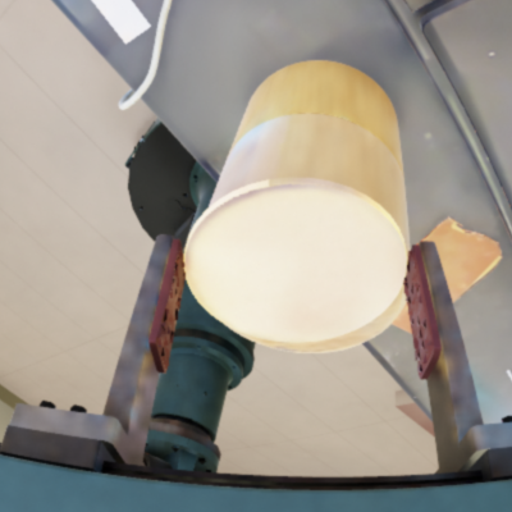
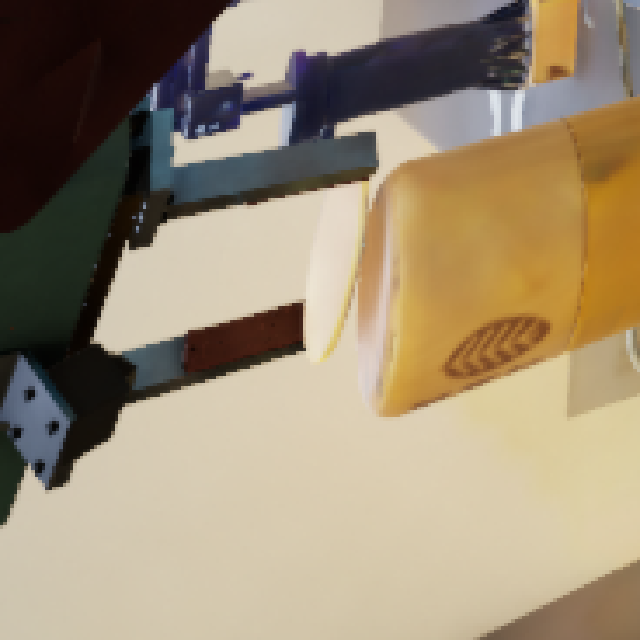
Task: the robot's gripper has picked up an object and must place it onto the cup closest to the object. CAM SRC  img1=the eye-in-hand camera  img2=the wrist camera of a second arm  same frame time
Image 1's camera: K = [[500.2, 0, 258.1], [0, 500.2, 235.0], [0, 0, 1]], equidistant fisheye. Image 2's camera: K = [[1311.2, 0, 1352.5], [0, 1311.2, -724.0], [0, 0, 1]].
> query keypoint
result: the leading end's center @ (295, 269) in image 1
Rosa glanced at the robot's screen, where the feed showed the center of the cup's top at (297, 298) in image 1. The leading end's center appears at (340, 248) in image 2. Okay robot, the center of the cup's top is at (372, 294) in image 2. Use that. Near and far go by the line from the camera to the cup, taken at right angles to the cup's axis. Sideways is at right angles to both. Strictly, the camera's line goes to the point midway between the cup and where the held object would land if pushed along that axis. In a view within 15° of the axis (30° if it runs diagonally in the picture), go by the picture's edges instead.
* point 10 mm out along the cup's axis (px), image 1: (294, 319)
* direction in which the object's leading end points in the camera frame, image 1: [0.05, -0.65, 0.75]
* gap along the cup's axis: 9 mm
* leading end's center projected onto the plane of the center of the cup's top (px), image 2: (367, 240)
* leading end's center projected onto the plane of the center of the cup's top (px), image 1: (298, 250)

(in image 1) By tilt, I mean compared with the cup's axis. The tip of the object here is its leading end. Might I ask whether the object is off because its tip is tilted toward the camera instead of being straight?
No

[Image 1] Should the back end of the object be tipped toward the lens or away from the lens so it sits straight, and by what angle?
Away from the lens, 2°

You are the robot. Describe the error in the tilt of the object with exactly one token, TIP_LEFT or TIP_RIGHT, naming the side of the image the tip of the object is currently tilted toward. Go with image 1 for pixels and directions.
TIP_LEFT

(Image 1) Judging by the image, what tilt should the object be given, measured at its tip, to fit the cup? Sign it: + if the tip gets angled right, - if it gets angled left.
6°

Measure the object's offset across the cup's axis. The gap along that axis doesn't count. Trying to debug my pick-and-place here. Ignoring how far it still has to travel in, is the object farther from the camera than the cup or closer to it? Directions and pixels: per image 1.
Closer

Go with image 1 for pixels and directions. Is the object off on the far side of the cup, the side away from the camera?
No

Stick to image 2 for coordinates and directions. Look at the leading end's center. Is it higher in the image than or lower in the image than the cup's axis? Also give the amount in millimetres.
19 mm higher

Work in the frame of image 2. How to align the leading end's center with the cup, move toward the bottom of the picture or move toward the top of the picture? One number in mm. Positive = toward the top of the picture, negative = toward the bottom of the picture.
-19
